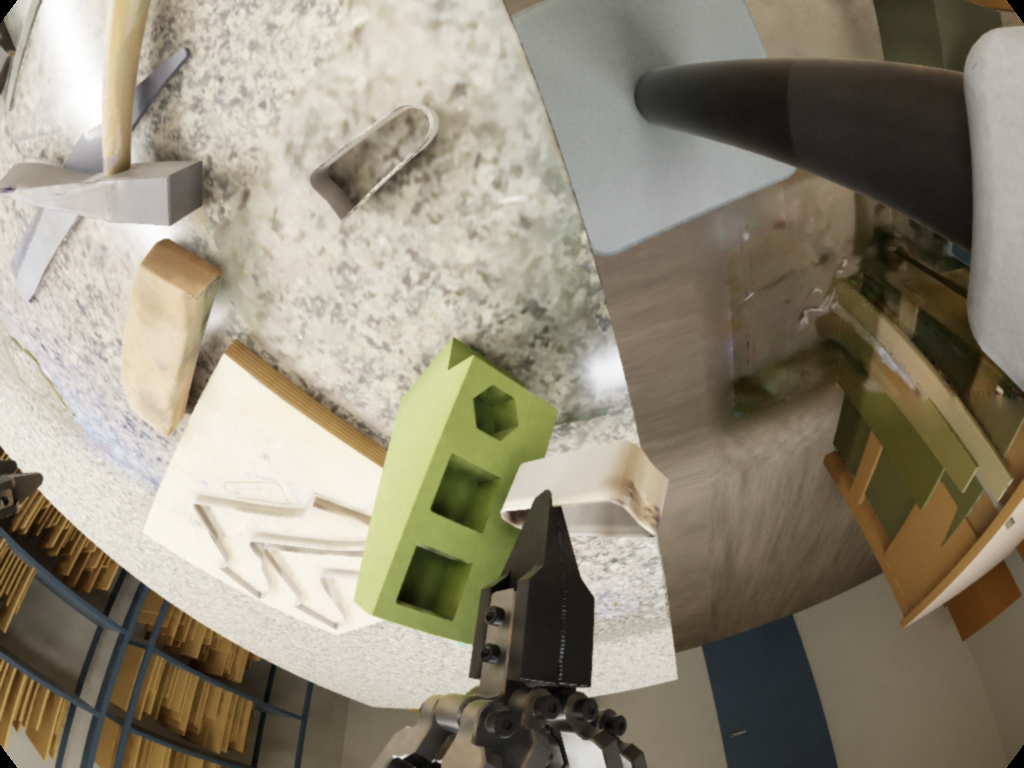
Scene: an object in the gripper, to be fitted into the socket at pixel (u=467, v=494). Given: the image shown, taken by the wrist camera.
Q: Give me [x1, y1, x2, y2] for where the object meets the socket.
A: [390, 330, 730, 670]
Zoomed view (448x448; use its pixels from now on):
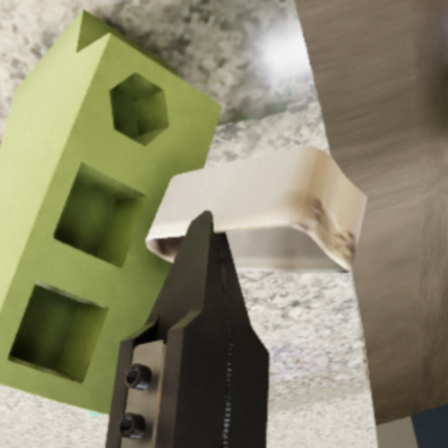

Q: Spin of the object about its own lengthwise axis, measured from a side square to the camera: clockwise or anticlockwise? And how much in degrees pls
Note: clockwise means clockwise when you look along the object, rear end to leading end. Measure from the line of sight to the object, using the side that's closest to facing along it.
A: 32° clockwise

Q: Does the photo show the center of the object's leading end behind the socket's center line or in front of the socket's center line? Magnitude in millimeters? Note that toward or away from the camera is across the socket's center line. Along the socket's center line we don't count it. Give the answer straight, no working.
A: 15.5 mm behind

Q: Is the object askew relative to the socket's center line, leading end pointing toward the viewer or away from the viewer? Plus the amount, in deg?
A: 7° toward

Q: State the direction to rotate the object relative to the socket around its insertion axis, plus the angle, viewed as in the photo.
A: counterclockwise, 7°

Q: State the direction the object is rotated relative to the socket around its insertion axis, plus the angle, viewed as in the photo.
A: clockwise, 7°

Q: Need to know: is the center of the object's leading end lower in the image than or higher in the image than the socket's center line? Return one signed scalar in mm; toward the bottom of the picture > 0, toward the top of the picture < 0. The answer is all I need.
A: 3.3

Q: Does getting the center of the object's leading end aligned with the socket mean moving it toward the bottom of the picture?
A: no

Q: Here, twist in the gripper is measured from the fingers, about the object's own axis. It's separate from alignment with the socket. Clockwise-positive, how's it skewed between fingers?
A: +7°
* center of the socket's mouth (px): (101, 216)
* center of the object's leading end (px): (165, 223)
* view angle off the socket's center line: 29°
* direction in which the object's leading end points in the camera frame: [-0.66, 0.23, 0.72]
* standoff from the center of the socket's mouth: 9.1 mm
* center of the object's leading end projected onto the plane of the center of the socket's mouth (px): (148, 224)
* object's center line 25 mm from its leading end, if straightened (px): (223, 219)
